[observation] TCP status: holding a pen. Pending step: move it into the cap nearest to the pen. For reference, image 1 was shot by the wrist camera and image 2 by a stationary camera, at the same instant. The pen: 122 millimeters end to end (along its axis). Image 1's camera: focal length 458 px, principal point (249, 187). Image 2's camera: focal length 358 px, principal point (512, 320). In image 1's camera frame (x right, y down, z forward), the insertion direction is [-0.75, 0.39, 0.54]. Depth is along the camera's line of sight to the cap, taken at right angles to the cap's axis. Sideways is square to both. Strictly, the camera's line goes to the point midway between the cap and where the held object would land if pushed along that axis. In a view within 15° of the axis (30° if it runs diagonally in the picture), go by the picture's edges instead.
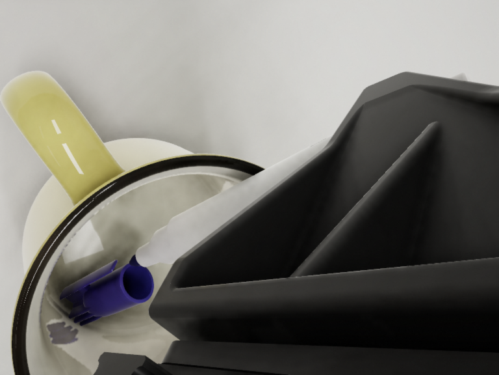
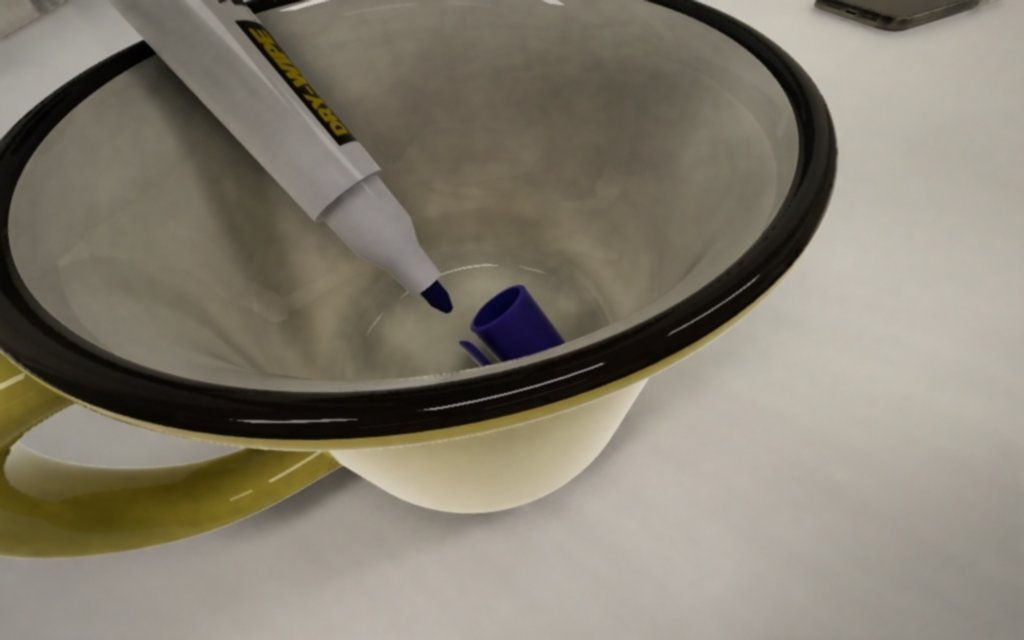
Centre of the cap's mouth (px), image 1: (137, 282)
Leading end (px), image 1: (130, 263)
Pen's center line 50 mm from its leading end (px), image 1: (233, 214)
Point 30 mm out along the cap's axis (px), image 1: (192, 257)
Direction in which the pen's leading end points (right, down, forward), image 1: [-0.76, 0.38, 0.53]
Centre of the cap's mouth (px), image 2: (496, 306)
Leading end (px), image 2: (450, 312)
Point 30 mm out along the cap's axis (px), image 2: (404, 194)
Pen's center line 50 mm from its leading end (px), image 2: (249, 82)
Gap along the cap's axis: 6.7 mm
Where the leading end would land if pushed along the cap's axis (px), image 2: (470, 334)
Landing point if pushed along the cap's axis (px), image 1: (119, 268)
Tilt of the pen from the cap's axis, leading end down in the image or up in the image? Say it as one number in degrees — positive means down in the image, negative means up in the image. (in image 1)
0
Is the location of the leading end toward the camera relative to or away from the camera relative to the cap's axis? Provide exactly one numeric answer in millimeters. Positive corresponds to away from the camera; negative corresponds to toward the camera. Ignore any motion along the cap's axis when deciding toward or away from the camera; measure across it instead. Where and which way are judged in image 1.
-5.1
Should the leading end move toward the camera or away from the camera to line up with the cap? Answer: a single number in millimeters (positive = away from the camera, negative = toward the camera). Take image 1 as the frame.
5.1
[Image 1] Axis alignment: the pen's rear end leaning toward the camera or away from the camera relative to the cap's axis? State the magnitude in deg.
Away, 1°
